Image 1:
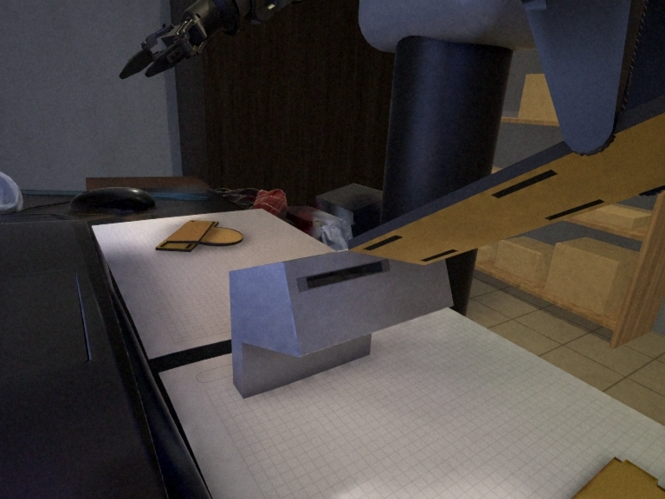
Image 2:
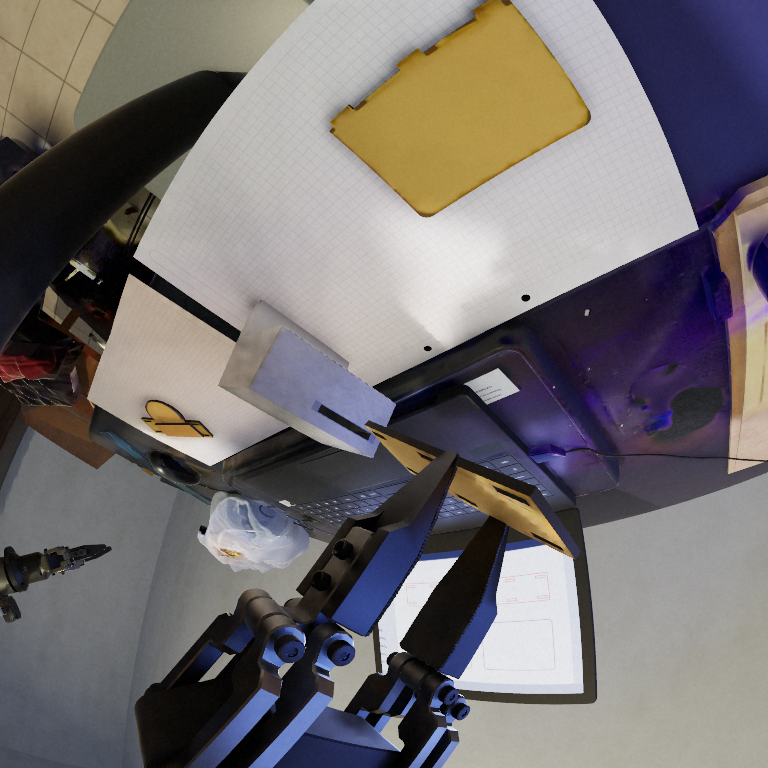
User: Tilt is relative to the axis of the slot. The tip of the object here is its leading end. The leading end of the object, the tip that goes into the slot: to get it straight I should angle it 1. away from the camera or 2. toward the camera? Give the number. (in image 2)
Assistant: 2

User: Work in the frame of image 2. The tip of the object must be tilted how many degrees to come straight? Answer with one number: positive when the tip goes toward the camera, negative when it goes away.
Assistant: +12°

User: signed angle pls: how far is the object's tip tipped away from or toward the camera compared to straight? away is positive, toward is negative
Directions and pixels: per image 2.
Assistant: +12°

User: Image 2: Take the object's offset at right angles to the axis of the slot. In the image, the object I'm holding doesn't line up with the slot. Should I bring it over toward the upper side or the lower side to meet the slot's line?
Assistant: upper

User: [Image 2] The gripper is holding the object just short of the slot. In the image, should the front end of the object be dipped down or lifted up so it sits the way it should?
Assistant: down

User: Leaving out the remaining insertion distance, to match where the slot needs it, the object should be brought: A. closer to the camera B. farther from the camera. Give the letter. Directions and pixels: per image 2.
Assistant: A

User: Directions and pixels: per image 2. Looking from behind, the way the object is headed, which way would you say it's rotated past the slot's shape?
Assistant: Clockwise.

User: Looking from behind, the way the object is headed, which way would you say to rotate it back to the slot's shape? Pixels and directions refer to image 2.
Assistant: Counterclockwise.
